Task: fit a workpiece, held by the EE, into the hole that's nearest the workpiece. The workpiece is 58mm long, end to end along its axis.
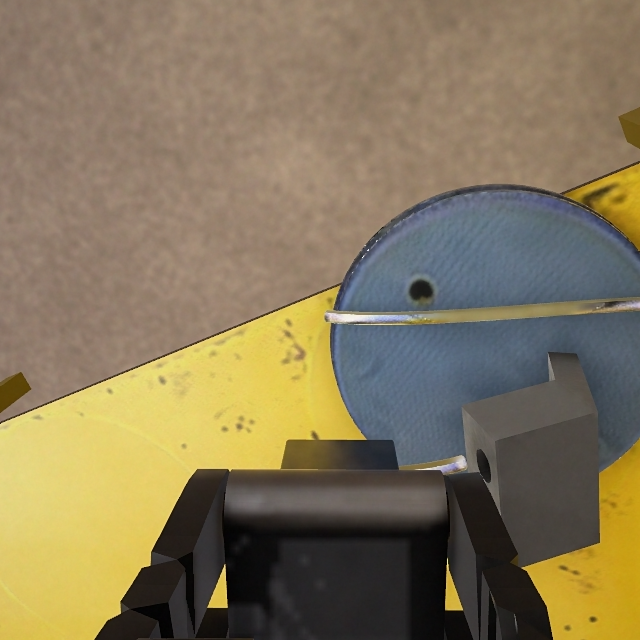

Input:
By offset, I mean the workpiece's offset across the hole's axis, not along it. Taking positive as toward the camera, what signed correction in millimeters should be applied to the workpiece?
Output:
+2 mm
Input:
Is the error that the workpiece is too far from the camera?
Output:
Yes
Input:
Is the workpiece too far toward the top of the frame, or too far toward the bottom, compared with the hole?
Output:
Too far toward the top
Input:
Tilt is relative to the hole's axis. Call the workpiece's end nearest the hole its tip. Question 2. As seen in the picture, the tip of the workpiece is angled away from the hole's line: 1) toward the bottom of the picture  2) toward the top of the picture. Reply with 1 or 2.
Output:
1
